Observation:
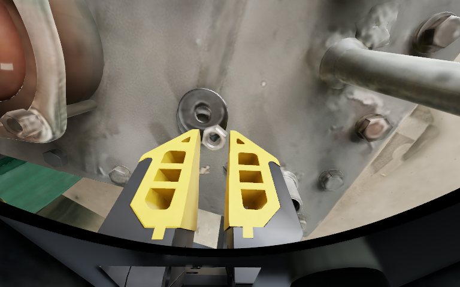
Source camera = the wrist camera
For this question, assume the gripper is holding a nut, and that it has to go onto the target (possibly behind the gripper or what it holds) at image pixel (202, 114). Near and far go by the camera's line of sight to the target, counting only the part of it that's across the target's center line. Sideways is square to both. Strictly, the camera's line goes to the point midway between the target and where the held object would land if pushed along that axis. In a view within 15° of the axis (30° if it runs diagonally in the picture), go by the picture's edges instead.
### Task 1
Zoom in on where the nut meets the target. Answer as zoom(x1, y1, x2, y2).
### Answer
zoom(130, 70, 280, 220)
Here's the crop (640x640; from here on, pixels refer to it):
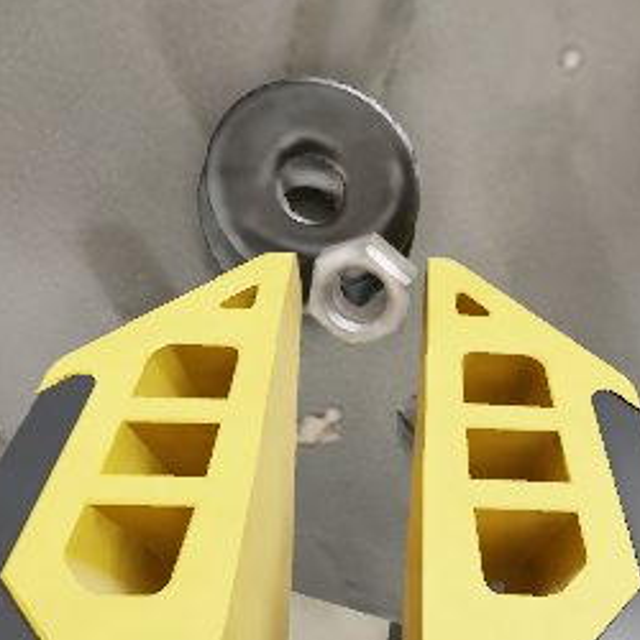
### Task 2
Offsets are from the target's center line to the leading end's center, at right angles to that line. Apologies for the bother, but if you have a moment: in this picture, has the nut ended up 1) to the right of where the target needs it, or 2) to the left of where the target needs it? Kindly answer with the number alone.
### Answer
1
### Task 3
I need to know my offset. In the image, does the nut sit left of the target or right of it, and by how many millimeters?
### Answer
Right of it, 16.4 mm
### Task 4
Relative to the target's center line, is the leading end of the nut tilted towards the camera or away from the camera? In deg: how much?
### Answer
away, 4°
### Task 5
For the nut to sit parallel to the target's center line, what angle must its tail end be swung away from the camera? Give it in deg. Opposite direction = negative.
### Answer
4
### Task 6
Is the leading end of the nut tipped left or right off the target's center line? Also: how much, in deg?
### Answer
right, 3°
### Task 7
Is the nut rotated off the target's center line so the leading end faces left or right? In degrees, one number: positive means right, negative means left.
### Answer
3
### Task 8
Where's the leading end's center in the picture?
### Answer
(366, 283)
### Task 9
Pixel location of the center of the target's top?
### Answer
(311, 191)
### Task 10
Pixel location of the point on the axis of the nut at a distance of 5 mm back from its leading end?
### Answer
(361, 293)
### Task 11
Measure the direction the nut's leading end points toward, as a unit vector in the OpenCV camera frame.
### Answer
[0.09, -0.36, 0.93]
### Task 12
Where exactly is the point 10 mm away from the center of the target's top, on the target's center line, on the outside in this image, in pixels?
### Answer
(300, 206)
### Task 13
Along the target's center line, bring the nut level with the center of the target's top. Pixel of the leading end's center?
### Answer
(389, 220)
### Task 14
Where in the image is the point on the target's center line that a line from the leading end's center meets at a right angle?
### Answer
(269, 247)
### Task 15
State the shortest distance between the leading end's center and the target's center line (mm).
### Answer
16.6 mm
